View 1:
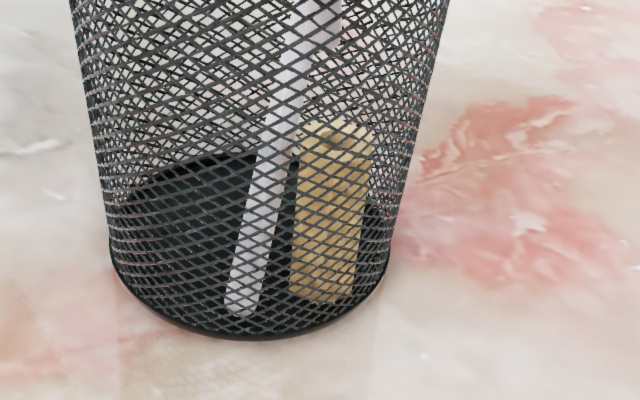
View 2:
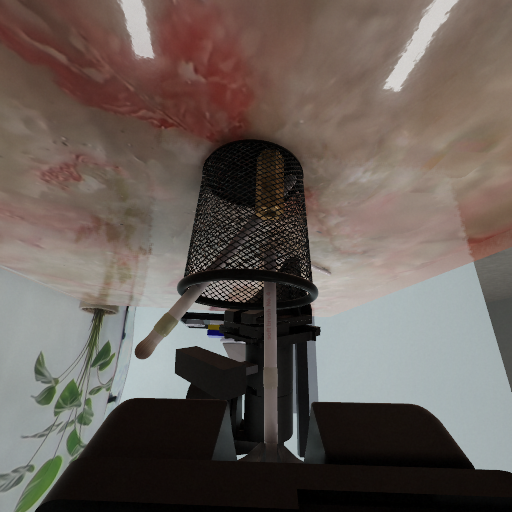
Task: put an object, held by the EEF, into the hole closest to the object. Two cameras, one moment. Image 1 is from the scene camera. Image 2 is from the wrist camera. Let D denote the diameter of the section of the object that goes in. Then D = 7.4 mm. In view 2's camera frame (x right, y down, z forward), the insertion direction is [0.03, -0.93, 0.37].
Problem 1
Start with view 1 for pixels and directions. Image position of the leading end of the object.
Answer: x=324, y=49
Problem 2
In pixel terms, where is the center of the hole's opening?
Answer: x=337, y=140
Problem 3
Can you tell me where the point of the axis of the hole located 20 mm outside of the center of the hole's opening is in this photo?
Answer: x=346, y=61
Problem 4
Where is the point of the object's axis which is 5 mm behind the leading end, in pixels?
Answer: x=323, y=27
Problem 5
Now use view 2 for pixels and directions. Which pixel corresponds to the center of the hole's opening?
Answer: x=269, y=213
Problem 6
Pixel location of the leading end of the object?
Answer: x=269, y=248
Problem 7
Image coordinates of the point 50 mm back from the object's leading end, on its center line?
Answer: x=270, y=332
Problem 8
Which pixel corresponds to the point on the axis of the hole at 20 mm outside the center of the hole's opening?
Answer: x=269, y=242
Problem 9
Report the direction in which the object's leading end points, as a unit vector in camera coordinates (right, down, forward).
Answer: [0.01, -0.96, 0.28]
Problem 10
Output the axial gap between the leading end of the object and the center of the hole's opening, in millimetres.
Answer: 22.1 mm
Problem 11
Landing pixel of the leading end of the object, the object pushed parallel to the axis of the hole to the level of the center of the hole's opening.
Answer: x=270, y=217
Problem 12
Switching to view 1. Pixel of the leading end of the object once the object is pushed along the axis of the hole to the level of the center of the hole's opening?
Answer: x=315, y=138
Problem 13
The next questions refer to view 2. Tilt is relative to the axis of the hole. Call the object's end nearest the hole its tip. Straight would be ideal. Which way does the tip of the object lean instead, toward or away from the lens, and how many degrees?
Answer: Toward the lens, 6°
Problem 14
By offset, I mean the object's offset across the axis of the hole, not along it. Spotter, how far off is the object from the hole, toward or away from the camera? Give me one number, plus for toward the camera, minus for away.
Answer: -4.9 mm
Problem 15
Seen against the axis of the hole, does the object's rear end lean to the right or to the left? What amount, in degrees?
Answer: right, 1 degree
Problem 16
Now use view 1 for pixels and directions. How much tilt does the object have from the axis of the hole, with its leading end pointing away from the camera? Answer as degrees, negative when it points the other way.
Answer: +1
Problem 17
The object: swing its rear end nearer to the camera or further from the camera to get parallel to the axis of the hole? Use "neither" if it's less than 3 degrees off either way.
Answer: neither
